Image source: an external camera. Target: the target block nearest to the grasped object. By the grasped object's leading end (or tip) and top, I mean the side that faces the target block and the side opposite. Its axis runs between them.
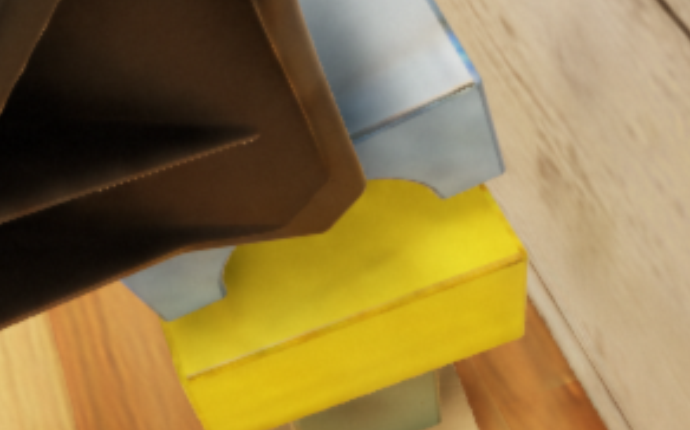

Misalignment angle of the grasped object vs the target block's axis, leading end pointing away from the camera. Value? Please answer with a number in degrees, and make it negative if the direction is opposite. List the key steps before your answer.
Leading end at [299, 180]
10 mm back along its center line: [283, 154]
If it were straight, that would be at [291, 146]
The difference has a component of 4.4 px nearer to the camera
At about 4.94 px/mm, that's 4.4 / 4.94 = 0.9 mm
Its top leans asin(0.9 / 10) = 5° that way, so its leading end points further from the camera
Answer: 5
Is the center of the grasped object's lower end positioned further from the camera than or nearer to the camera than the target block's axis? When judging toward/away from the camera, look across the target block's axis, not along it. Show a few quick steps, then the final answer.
Leading end at [299, 180], target block at [320, 249]
Gap along the axis ≈ 6.5 mm
Pushed straight on, it lands at [304, 201]
Its miss has a component of 50.0 px further from the camera
Scale that way ≈ 4.94 px/mm
Offset = 50.0 / 4.94 = 10.1 mm
Answer: further
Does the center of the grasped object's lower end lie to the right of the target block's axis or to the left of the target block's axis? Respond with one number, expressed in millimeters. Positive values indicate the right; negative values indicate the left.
-0.8
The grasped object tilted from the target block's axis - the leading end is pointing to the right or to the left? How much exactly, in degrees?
right, 9°
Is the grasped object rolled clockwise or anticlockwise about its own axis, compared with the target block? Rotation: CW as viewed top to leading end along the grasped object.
clockwise
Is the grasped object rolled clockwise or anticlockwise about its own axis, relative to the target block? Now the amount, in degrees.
clockwise, 2°
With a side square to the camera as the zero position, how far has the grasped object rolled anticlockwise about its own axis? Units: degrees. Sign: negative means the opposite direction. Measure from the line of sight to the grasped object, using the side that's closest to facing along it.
-7
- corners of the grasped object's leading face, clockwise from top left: [122, 186], [431, 38], [509, 174], [166, 326]
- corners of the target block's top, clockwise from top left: [131, 243], [450, 122], [534, 255], [179, 387]
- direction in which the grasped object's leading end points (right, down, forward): [0.42, 0.46, 0.78]
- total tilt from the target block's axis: 11°
